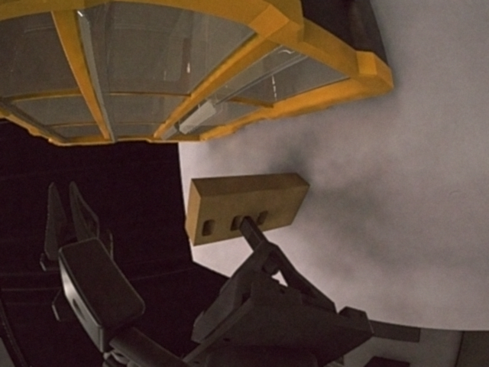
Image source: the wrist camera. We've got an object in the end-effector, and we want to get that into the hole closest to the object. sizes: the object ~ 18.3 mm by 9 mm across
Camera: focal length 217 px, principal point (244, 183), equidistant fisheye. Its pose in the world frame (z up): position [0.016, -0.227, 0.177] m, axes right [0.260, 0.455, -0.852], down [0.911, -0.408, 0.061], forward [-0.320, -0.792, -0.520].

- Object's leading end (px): (244, 222)
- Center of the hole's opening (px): (236, 223)
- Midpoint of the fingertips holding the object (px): (264, 251)
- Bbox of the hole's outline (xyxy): [229, 214, 243, 231]
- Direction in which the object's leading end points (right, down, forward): [-0.46, -0.57, 0.68]
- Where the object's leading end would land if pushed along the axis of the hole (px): (243, 221)
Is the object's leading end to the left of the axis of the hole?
No
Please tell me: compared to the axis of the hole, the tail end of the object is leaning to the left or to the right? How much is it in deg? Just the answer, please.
0.4° right
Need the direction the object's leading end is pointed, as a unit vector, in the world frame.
[-0.85, -0.52, 0.01]
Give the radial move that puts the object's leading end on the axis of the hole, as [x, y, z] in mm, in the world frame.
[0.1, -0.1, 7.8]
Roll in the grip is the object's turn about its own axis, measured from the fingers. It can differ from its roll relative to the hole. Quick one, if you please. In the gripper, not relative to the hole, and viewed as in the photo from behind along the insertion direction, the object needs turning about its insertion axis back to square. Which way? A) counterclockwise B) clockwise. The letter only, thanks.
B
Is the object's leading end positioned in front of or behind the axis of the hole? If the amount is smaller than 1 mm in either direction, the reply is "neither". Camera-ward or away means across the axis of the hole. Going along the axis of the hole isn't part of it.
Behind
